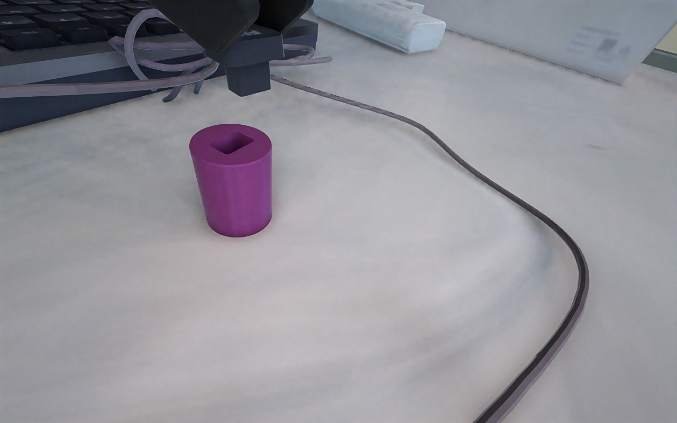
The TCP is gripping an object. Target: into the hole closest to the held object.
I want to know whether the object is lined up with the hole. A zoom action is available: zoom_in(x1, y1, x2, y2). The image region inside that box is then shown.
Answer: zoom_in(150, 0, 340, 190)
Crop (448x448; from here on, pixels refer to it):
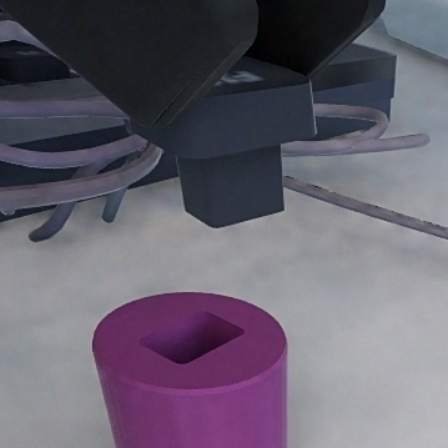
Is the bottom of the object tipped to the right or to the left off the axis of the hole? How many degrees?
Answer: 3° right
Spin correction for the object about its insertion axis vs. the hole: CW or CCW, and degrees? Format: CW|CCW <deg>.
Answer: CCW 12
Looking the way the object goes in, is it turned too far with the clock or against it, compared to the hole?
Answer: With it
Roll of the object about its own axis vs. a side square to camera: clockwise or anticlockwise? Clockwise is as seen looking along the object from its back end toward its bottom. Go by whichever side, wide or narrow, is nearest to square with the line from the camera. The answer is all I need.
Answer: Anticlockwise
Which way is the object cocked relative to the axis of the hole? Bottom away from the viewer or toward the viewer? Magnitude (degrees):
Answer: 0°
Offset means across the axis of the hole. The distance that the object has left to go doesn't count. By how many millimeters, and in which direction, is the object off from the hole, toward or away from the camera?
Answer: 1.4 mm away from the camera
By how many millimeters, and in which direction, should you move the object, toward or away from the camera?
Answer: 1.4 mm toward the camera
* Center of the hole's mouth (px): x=193, y=336
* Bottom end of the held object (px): x=235, y=209
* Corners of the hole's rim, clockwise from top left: x=134, y=341, x=203, y=309, x=248, y=331, x=181, y=366
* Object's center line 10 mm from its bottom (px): x=222, y=95
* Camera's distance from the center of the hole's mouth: 7.9 cm
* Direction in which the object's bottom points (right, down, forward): [-0.11, 0.70, 0.71]
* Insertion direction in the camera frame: [-0.16, 0.71, 0.69]
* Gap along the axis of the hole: 13.5 mm
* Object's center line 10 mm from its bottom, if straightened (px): x=229, y=95
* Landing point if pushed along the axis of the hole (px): x=242, y=329
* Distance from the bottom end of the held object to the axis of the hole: 5.5 mm
